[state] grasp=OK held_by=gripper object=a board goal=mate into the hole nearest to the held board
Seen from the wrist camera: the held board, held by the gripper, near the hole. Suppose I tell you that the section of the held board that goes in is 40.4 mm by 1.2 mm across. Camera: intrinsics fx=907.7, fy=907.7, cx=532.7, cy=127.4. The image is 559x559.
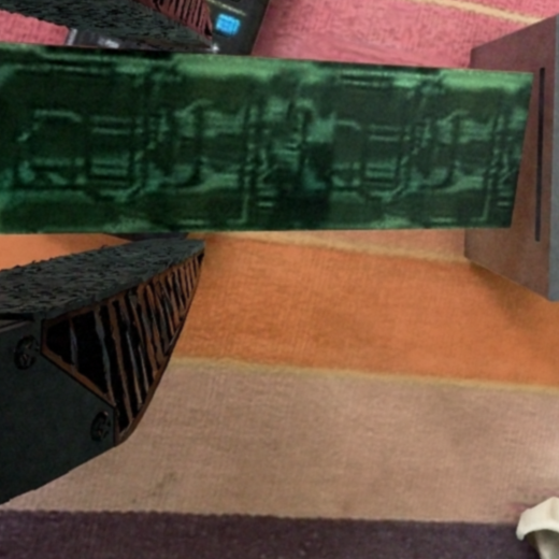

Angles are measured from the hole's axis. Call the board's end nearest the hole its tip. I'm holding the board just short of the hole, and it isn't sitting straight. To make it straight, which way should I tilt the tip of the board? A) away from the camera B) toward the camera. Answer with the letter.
B
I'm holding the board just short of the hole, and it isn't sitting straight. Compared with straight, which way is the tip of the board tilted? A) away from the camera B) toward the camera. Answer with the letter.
A
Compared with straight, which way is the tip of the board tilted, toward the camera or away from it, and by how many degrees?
Away from the camera, 4.5°
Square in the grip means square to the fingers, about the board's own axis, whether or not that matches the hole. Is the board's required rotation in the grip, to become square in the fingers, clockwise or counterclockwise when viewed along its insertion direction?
Counterclockwise
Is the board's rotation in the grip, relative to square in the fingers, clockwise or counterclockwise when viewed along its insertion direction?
Clockwise
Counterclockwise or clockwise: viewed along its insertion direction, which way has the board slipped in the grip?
It has slipped clockwise in the grip.
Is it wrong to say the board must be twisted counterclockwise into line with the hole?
No
